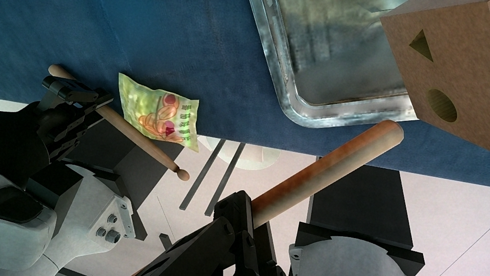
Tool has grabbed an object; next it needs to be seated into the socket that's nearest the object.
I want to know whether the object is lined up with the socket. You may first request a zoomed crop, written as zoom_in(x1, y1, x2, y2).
zoom_in(310, 0, 490, 180)
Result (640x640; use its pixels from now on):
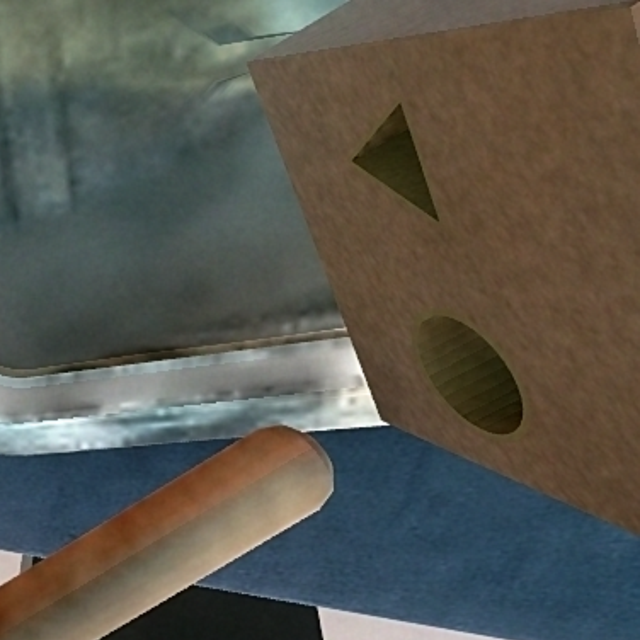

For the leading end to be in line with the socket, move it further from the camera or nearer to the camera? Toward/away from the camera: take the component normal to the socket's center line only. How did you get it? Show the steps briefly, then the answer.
Leading end at (315,452), socket at (467,375)
Gap along the axis ≈ 25.7 mm
Pushed straight in, it lands at (473,370)
Its miss has a component of 7.5 px nearer to the camera
Scale that way ≈ 3.35 px/mm
Offset = 7.5 / 3.35 = 2.2 mm
So: Further
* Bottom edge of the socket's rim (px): (510,433)
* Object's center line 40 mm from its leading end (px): (95,584)
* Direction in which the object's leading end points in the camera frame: [0.83, -0.54, -0.15]
